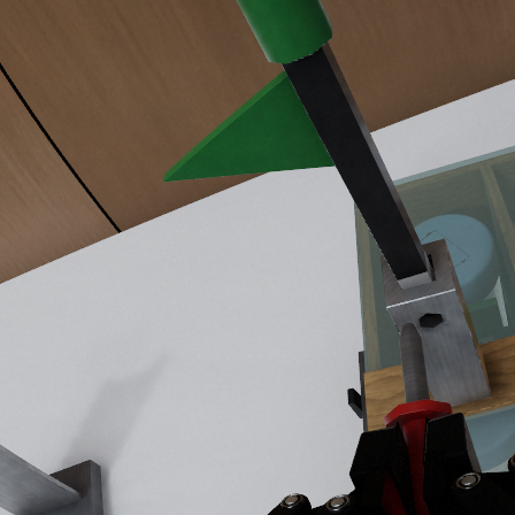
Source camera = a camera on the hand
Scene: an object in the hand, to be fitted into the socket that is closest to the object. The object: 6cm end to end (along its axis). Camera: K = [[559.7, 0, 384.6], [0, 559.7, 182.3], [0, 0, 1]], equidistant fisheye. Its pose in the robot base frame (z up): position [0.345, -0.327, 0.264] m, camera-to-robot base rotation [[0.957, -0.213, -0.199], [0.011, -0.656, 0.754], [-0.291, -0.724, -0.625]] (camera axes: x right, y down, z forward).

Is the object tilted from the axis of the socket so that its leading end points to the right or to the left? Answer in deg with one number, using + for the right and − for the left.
1

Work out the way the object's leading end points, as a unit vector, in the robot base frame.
[-0.09, 1.00, 0.01]

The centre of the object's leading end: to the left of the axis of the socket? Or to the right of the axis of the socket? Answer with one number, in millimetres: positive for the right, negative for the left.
-6.3

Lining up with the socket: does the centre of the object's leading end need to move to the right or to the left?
right

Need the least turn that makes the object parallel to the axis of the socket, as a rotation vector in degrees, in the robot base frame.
[-1, 0, 1]

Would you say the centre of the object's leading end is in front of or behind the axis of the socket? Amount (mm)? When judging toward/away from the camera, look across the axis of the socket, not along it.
in front, 9.2 mm

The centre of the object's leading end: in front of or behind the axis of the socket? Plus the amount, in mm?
in front, 9.2 mm
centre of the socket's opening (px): (430, 322)
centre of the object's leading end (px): (408, 325)
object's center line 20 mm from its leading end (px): (416, 390)
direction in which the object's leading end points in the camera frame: [-0.08, -0.64, 0.76]
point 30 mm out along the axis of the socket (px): (446, 413)
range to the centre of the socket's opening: 16.3 cm
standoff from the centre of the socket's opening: 6.5 mm
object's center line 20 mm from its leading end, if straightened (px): (417, 389)
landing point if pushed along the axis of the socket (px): (405, 306)
